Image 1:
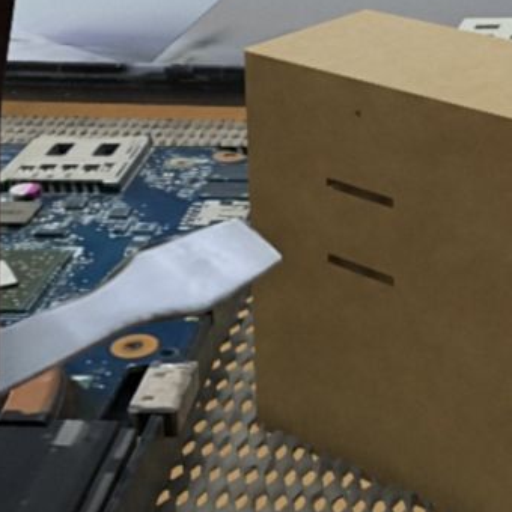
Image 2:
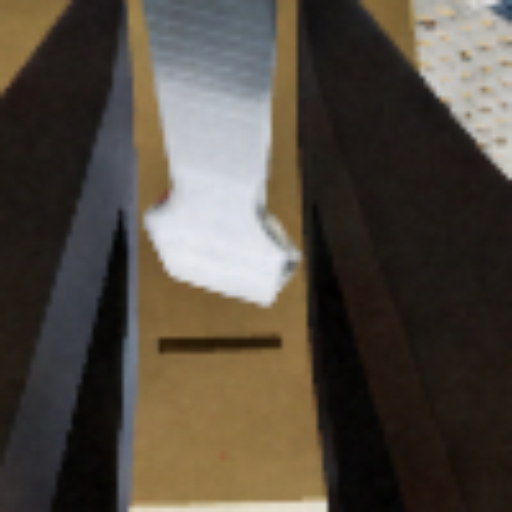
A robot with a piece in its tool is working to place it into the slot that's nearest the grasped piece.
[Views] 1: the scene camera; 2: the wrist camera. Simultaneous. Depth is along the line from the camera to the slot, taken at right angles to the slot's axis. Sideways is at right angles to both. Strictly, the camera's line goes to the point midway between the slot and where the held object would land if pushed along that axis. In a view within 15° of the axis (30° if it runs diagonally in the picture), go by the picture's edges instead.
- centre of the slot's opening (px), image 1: (359, 192)
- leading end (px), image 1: (263, 237)
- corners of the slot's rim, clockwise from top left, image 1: (326, 177), (393, 198), (393, 208), (326, 186)
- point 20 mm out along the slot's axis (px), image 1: (265, 238)
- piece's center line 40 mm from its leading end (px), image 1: (20, 354)
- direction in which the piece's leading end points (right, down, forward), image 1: [0.61, -0.17, 0.78]
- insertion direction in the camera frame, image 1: [0.61, -0.18, 0.77]
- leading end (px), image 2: (221, 290)
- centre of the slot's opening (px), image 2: (218, 344)
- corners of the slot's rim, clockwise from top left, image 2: (155, 338), (281, 334), (282, 349), (155, 352)
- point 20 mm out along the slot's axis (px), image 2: (215, 290)
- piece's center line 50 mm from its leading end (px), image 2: (209, 84)
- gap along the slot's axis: 20 mm
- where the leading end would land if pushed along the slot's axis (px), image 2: (224, 343)
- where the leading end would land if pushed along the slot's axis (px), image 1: (356, 192)
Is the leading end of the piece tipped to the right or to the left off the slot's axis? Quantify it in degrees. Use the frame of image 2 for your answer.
0 deg
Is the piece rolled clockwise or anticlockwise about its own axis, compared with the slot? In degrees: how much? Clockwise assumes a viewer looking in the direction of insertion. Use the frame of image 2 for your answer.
clockwise, 18 deg
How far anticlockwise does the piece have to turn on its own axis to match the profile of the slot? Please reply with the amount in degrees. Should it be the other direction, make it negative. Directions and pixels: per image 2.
18
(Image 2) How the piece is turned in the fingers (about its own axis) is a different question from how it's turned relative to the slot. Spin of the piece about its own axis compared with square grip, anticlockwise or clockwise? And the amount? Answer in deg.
clockwise, 18 deg
